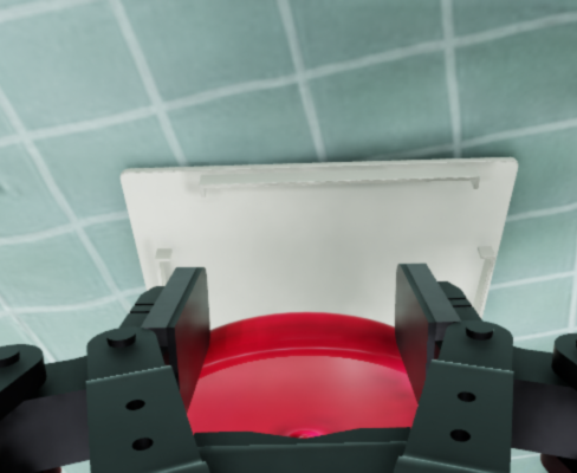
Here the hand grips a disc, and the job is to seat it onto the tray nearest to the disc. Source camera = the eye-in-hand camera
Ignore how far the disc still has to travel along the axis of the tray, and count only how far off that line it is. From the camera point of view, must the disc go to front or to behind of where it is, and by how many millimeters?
To behind, 6 mm
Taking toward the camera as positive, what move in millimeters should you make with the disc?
-6 mm
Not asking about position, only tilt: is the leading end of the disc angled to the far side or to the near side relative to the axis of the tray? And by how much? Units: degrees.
1.3° to the near side
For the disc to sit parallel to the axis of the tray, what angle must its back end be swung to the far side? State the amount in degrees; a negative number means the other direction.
-1.3
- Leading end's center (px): (303, 406)
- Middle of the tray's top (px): (320, 268)
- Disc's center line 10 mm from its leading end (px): (304, 435)
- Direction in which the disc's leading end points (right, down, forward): [-0.03, -0.68, 0.73]
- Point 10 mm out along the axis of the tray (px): (321, 286)
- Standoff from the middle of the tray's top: 67 mm
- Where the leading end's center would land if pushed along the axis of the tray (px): (299, 259)
